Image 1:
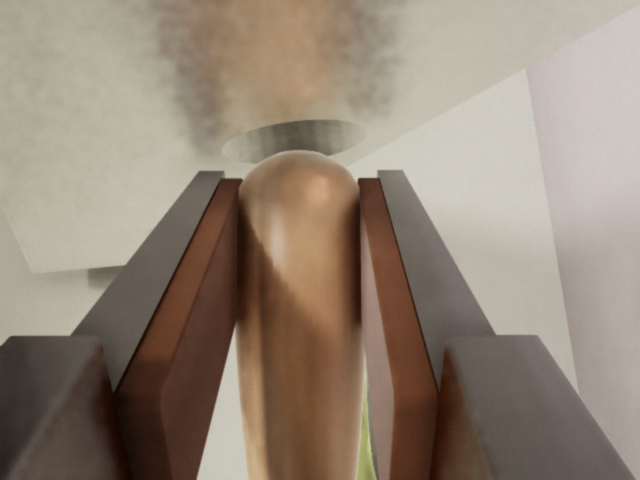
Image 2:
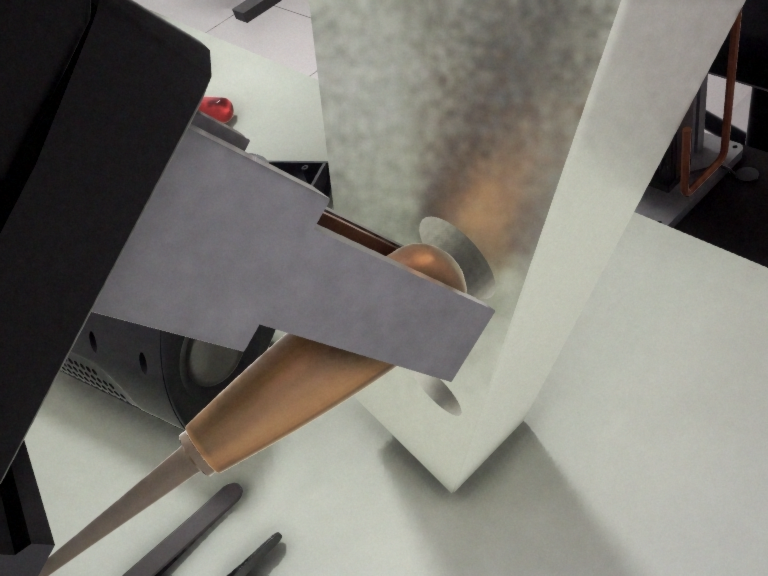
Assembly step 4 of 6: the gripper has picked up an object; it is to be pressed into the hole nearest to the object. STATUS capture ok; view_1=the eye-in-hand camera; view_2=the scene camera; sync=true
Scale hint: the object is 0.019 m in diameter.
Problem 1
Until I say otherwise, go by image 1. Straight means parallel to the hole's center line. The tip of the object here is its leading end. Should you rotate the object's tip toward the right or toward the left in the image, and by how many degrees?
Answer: Toward the left, 7°
